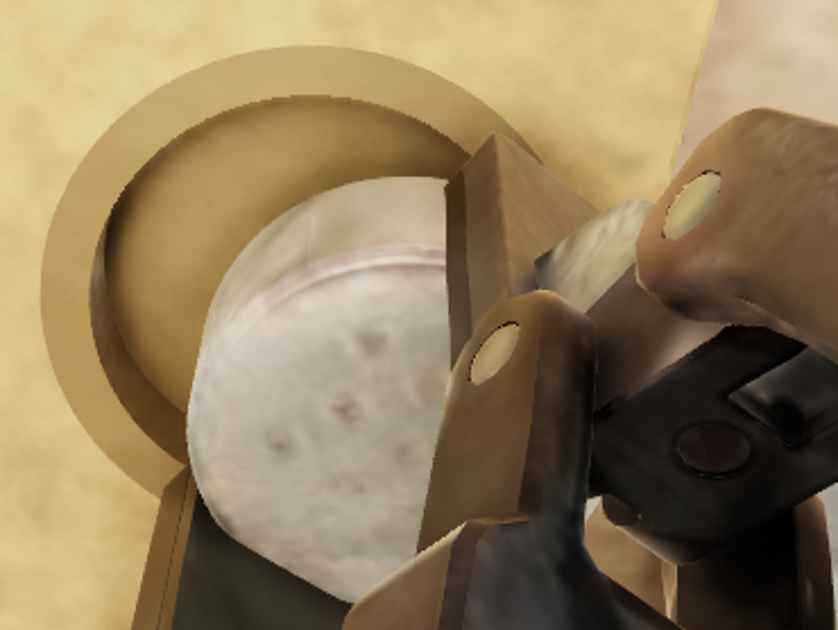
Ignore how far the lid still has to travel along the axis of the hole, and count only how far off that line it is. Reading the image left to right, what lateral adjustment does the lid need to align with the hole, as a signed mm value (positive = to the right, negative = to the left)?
-9.2 mm

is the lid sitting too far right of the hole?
yes

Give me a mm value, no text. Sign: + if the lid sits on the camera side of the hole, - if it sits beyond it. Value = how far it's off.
-2.3

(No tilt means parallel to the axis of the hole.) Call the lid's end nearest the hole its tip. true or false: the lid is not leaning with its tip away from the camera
true
